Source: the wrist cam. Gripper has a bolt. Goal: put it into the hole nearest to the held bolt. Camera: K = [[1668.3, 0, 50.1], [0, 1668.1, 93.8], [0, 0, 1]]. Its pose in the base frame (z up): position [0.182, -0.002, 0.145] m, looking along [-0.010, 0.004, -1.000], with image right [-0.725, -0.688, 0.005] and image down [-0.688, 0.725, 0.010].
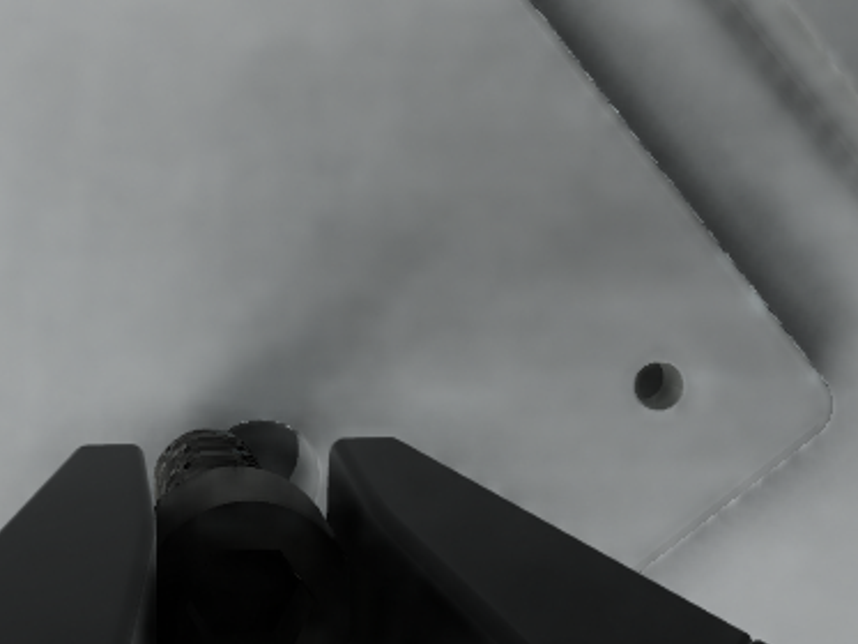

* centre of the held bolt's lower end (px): (206, 480)
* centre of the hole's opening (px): (261, 478)
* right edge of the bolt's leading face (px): (260, 480)
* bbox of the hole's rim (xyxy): [204, 421, 318, 534]
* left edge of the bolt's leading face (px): (151, 480)
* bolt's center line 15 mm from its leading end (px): (226, 539)
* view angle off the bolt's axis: 16°
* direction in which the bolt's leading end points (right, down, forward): [0.00, -0.03, 1.00]
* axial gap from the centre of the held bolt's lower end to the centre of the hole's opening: 3 mm
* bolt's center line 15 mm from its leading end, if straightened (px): (228, 534)
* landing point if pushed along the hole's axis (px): (202, 472)

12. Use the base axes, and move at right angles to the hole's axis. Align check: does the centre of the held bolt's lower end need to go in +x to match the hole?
no

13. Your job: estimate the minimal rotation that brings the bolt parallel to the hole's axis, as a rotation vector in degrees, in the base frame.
[1, 1, 0]

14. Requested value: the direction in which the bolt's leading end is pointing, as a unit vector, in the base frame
[0.01, -0.02, -1.00]

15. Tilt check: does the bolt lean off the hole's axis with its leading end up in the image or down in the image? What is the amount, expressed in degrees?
up, 1°

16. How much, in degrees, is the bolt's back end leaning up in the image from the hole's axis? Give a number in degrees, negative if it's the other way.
-1

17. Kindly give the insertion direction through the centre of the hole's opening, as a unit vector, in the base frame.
[0.00, 0.00, -1.00]
